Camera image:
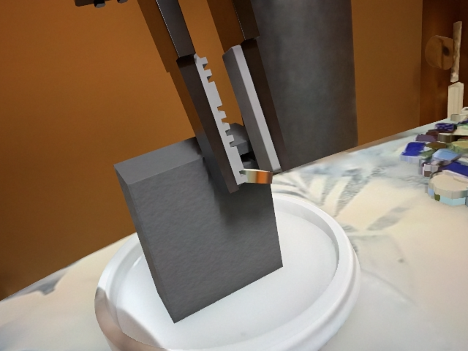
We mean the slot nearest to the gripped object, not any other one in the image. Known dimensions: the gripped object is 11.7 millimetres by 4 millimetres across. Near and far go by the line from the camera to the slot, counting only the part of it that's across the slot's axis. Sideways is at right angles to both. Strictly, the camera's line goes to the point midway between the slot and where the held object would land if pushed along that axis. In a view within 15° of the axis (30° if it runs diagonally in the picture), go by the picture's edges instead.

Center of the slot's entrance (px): [240, 161]
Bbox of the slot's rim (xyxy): [225, 150, 255, 172]
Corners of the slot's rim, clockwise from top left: [225, 161], [253, 150], [255, 161], [227, 172]
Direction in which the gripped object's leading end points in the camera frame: [-0.33, -0.08, 0.94]
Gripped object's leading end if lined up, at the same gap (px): [245, 164]
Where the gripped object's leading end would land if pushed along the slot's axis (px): [237, 170]
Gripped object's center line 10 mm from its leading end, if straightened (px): [255, 182]

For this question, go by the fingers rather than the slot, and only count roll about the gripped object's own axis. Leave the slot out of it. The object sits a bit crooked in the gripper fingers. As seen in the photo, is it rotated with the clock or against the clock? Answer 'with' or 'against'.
with

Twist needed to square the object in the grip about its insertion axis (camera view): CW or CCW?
CCW

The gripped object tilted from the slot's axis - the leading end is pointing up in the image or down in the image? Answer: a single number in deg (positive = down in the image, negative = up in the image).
8

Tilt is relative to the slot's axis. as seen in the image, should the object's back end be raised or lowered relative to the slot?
it should be lowered.

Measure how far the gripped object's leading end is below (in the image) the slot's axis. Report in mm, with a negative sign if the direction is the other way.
3.7

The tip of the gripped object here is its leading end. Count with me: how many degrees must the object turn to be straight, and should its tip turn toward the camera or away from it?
15 degrees, toward the camera.

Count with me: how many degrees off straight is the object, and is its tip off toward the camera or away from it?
15 degrees, away from the camera.

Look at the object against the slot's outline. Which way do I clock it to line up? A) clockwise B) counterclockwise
B

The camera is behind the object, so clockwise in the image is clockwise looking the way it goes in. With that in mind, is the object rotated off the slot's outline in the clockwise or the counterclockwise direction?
It's rotated off in the clockwise direction.
